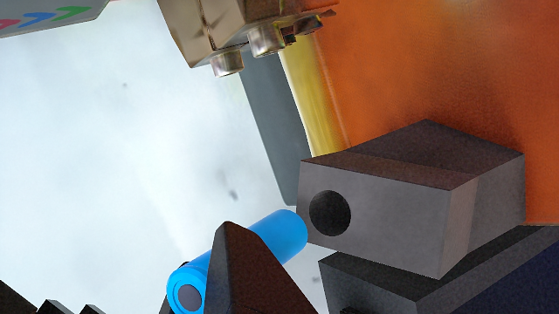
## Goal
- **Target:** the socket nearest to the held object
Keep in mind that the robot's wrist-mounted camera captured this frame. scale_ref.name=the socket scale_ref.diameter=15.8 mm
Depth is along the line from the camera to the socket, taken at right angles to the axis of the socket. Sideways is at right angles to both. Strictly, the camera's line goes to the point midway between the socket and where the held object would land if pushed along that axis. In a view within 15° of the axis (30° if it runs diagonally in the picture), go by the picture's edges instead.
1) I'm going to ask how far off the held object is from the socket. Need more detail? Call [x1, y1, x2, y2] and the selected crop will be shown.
[240, 160, 370, 290]
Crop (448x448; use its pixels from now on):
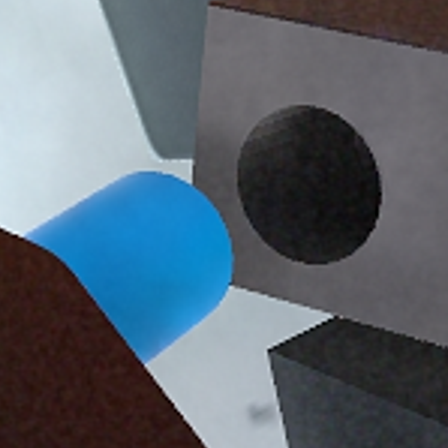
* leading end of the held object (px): [163, 246]
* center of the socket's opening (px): [307, 185]
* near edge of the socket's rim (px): [374, 157]
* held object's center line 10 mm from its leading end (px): [109, 283]
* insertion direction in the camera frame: [0.54, -0.11, 0.84]
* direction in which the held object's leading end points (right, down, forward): [0.46, -0.20, 0.87]
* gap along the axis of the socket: 26.0 mm
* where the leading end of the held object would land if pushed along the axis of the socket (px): [302, 189]
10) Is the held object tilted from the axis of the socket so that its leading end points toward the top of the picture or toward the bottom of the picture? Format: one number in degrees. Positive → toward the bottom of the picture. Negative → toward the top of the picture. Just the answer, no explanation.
-6
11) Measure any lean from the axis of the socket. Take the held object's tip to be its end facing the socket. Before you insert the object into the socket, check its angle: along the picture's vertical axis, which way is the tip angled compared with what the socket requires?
Up
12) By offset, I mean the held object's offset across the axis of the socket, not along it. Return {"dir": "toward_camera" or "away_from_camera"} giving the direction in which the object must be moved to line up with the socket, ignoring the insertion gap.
{"dir": "toward_camera"}
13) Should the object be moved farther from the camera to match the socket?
No
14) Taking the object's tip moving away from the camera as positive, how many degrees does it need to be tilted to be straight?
-2°
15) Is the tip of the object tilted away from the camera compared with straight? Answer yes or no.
yes
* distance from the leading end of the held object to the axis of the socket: 0.8 mm
